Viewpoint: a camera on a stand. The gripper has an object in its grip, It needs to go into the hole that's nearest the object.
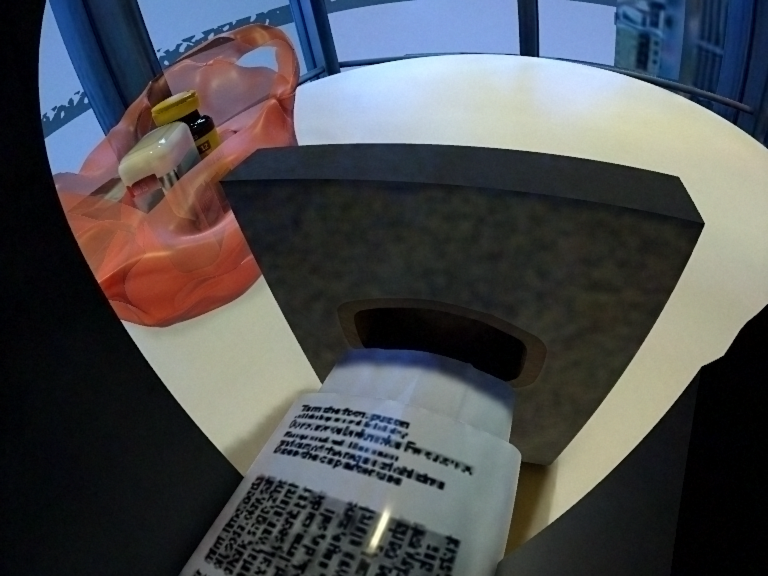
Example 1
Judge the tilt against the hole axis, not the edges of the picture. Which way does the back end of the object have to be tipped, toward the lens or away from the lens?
Away from the lens
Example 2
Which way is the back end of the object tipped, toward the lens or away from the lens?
Toward the lens
